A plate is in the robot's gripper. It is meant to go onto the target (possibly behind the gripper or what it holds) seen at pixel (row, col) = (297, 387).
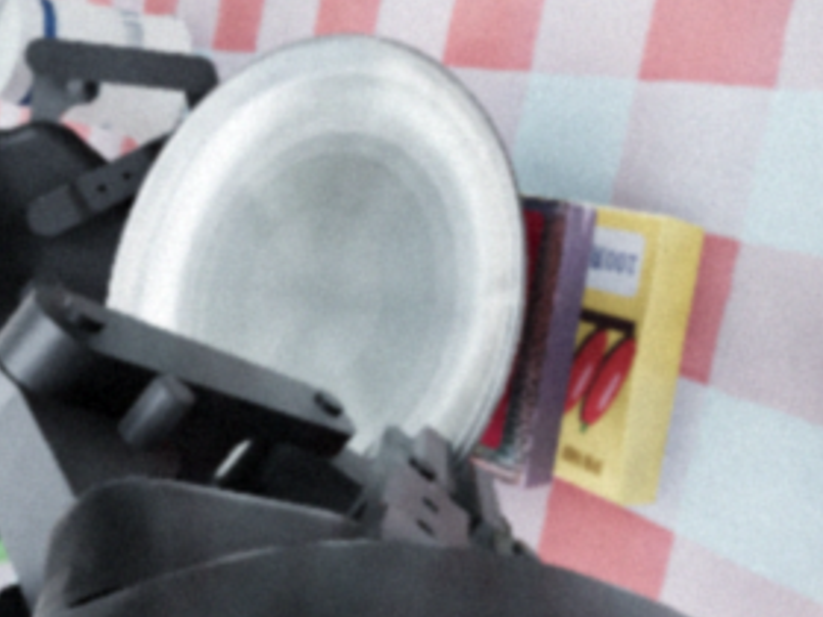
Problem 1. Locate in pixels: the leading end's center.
(313, 298)

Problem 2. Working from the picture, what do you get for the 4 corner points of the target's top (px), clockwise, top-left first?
(290, 157), (575, 201), (521, 494), (254, 365)

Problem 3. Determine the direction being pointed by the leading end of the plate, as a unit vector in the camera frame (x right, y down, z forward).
[0.61, 0.26, 0.75]

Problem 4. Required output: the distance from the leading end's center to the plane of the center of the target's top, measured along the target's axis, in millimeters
46.3 mm

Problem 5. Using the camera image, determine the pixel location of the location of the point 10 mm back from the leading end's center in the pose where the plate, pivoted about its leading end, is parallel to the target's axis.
(284, 297)

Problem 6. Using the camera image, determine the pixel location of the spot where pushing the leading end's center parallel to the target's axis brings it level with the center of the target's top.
(431, 304)

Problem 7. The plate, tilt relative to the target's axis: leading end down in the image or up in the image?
down

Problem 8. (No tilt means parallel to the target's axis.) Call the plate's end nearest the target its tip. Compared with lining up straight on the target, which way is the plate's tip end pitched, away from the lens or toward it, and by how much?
Away from the lens, 9°

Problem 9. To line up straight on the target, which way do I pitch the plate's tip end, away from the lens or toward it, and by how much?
Toward the lens, 9°

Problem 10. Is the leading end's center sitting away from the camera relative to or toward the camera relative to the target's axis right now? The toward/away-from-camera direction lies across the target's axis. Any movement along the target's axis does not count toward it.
toward

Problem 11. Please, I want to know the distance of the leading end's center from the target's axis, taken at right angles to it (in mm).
19.3 mm
